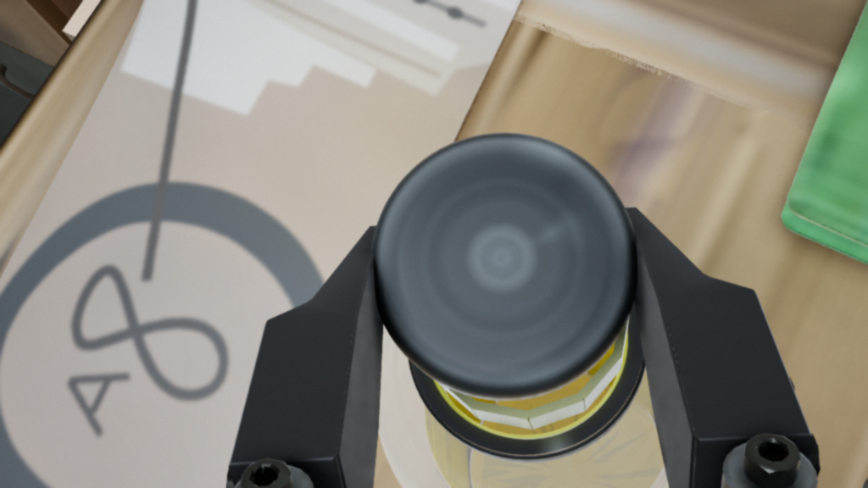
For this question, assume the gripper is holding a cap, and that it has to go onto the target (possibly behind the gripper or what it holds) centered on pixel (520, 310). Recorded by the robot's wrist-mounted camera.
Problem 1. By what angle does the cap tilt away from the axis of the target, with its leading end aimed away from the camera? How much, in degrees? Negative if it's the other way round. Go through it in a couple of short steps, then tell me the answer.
If it were straight, the cap would be seen about 19° from end-on
It's seen about 9° from end-on
Its top leans 19 - 9 = 10° nearer to the camera, so its leading end points further from the camera
So: 10
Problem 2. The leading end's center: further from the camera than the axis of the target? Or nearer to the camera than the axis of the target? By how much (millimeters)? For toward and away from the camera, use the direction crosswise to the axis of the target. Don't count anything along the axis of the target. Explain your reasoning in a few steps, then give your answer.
Leading end at (504,271), target at (520,310)
Gap along the axis ≈ 5.3 mm
Pushed straight on, it lands at (507,281)
Its miss has a component of 32.1 px further from the camera
Scale that way ≈ 5.85 px/mm
Offset = 32.1 / 5.85 = 5.5 mm
So: Further, 5.5 mm
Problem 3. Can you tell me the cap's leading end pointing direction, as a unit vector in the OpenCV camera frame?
[0.09, 0.17, 0.98]
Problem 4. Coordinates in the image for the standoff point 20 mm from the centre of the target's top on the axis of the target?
(509,273)
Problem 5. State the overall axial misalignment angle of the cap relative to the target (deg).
10°
